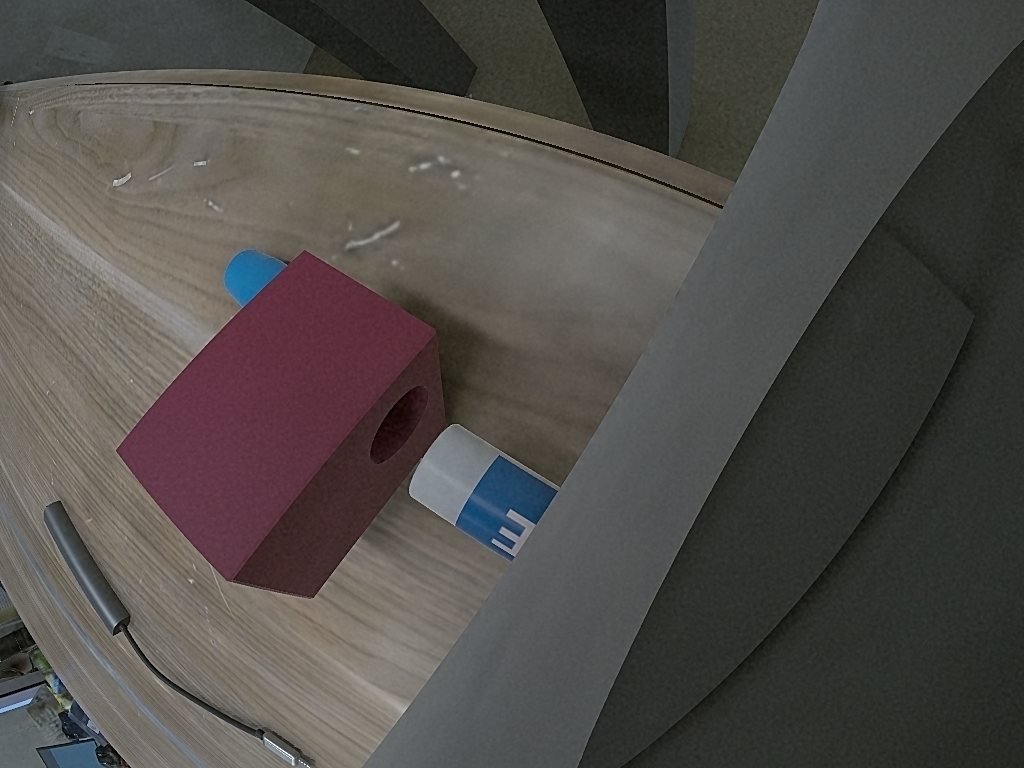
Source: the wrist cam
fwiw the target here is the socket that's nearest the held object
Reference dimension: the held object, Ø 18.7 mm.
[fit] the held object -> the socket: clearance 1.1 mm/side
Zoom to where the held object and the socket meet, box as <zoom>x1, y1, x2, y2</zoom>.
<zoom>300, 350, 570, 620</zoom>
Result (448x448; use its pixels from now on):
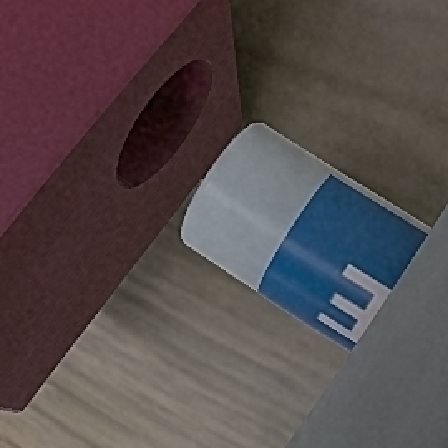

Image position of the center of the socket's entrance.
[166, 124]

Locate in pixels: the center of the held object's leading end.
[220, 181]

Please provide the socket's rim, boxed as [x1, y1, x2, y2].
[116, 58, 212, 188]

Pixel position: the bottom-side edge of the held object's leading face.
[181, 241]

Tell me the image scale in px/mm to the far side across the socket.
2.5

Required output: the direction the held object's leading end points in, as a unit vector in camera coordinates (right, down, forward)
[-0.85, -0.51, 0.17]

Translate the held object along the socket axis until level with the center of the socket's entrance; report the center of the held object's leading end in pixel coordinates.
[152, 133]

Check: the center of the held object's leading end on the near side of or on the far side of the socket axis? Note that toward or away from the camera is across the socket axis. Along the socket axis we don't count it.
near side

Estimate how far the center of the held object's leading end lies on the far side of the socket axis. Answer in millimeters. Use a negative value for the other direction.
-2
